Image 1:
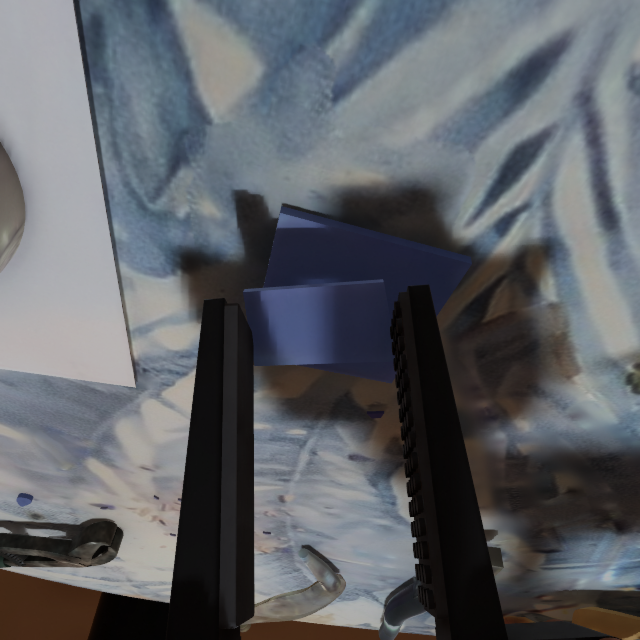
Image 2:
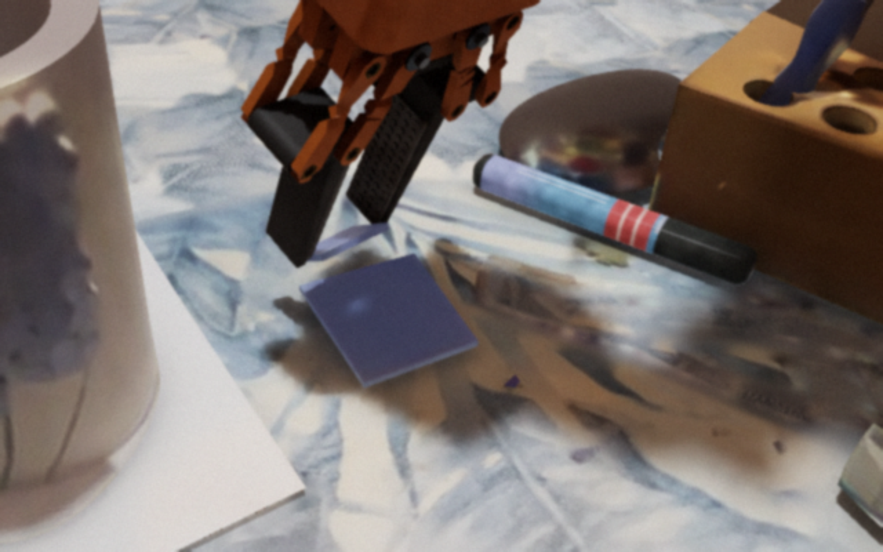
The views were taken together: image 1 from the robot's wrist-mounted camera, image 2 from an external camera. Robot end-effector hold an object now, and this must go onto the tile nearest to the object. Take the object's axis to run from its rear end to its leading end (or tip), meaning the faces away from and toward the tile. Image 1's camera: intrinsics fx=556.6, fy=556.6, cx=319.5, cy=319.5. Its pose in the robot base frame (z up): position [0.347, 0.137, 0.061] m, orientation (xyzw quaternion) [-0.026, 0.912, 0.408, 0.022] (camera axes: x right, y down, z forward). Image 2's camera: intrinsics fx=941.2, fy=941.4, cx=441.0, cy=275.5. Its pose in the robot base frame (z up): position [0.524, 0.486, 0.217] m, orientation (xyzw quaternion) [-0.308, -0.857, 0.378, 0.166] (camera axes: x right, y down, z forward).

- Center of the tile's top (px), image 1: (348, 312)
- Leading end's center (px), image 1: (321, 323)
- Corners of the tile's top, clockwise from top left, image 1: (279, 212), (475, 258), (397, 385), (246, 355)
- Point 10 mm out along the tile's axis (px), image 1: (347, 337)
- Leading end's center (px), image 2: (342, 245)
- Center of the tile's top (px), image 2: (389, 311)
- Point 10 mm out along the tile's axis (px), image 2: (389, 294)
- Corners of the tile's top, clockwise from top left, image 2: (299, 285), (412, 250), (483, 339), (362, 383)
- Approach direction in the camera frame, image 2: [-0.05, 0.75, 0.66]
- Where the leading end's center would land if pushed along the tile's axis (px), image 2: (343, 290)
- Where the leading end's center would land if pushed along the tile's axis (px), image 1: (327, 256)
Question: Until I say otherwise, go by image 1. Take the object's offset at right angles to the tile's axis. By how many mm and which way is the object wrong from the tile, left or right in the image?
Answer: 7 mm left
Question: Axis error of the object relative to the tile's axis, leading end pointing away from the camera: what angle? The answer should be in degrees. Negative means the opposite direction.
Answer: 31
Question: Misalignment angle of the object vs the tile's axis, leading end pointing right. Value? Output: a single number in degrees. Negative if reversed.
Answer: -2
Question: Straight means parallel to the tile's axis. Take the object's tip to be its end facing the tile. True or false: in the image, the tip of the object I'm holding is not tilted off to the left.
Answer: False
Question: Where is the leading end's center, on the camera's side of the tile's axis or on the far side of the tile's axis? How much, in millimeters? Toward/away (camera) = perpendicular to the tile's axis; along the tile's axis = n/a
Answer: Camera's side, 23 mm
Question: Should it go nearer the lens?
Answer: No
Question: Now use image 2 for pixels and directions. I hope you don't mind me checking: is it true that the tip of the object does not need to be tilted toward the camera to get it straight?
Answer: Yes
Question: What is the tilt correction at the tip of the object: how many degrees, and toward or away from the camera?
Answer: 26° away from the camera
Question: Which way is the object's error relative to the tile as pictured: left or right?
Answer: Left
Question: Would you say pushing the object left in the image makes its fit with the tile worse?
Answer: Yes
